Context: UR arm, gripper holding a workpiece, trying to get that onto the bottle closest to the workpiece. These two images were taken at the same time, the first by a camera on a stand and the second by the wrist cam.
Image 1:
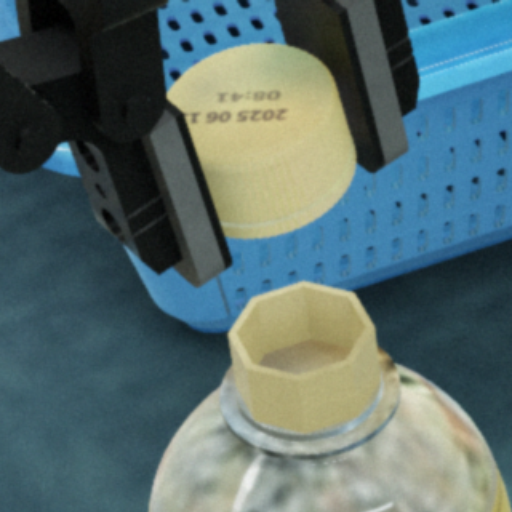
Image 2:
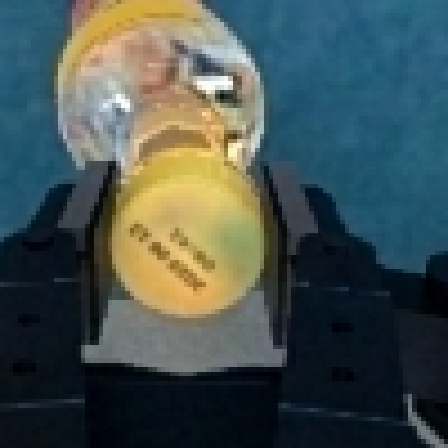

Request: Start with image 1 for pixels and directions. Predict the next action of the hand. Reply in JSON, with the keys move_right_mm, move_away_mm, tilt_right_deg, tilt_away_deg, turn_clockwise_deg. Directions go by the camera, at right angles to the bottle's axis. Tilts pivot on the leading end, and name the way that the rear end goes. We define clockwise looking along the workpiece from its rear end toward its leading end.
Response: {"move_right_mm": 2.1, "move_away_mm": -2.0, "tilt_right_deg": 6, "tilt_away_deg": 3, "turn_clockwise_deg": 0}
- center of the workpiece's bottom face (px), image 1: (266, 173)
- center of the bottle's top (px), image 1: (301, 330)
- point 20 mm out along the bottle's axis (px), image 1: (288, 243)
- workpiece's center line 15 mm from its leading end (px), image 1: (247, 109)
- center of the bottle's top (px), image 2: (176, 166)
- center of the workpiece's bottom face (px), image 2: (188, 213)
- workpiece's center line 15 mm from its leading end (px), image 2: (187, 247)
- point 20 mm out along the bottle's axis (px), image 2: (185, 198)
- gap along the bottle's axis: 34 mm
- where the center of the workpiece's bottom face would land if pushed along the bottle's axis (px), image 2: (173, 156)
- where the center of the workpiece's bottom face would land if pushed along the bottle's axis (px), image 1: (287, 324)
